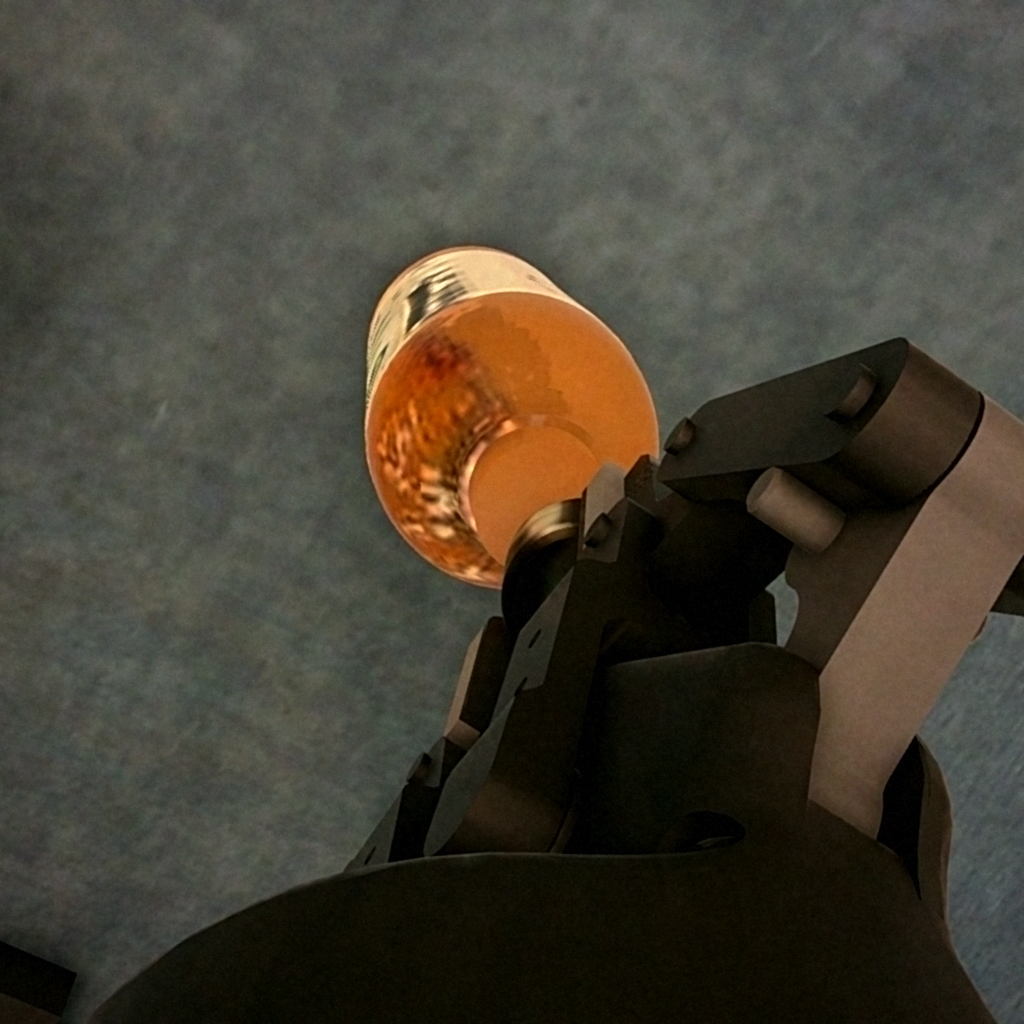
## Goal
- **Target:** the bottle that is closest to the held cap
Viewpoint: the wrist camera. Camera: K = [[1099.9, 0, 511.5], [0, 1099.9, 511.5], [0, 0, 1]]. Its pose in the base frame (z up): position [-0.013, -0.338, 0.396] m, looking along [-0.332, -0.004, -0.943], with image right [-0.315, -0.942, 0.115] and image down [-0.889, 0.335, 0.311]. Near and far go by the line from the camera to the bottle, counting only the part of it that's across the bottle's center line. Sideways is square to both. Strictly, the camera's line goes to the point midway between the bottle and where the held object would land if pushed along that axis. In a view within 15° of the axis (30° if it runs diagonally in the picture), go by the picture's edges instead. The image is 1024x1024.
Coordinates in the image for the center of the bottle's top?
(544, 511)
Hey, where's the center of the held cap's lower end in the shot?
(585, 572)
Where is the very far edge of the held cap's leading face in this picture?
(617, 640)
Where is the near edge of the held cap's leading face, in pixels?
(552, 501)
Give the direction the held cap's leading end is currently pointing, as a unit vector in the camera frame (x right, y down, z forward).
[0.04, -0.34, 0.94]
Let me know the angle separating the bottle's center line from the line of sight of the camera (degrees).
20.0 degrees
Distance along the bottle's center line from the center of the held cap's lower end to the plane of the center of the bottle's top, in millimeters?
2.4 mm
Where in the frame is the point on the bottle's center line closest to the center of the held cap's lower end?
(546, 515)
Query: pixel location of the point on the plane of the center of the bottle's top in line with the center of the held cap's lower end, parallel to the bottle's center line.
(583, 568)
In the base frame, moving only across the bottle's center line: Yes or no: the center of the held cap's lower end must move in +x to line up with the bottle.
Yes
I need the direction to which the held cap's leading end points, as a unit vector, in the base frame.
[-0.02, -0.15, -0.99]
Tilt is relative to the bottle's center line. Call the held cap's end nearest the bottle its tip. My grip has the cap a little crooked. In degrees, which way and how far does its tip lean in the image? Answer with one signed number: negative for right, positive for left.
-8.5°
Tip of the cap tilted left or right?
Right
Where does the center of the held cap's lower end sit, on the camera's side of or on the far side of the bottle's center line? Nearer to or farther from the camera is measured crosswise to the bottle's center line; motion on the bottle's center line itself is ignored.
Far side
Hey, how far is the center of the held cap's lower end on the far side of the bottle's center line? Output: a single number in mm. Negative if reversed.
13.5
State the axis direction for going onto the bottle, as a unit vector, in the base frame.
[0.00, 0.00, -1.00]
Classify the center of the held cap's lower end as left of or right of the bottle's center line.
Right
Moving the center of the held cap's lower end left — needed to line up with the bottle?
Yes
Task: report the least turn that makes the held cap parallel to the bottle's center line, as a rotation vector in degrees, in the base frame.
[9, -1, 0]
